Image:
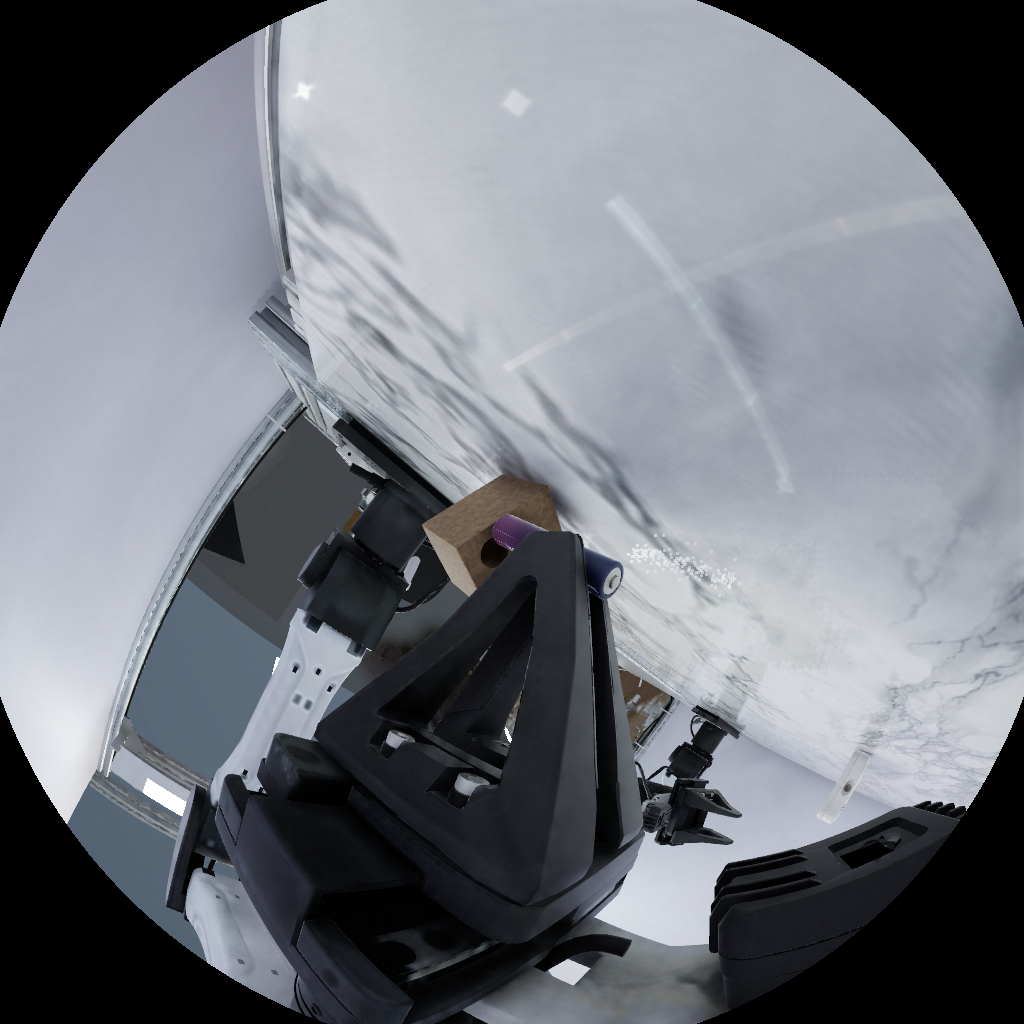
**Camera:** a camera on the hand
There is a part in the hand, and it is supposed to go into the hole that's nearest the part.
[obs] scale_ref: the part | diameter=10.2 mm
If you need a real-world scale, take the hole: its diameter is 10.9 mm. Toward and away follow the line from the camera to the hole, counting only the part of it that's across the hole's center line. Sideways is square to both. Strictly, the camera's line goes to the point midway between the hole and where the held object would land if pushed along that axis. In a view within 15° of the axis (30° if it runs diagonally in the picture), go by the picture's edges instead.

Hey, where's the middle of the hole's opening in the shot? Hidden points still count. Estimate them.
[494, 552]

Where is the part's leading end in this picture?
[503, 528]

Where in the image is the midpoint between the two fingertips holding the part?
[567, 548]

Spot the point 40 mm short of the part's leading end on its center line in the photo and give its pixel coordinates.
[602, 576]

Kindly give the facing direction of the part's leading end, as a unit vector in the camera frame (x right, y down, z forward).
[-0.63, -0.27, 0.73]

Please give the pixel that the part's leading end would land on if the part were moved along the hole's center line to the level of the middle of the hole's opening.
[499, 526]

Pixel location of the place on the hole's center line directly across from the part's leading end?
[499, 554]

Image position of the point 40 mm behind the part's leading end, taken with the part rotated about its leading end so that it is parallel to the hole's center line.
[594, 570]
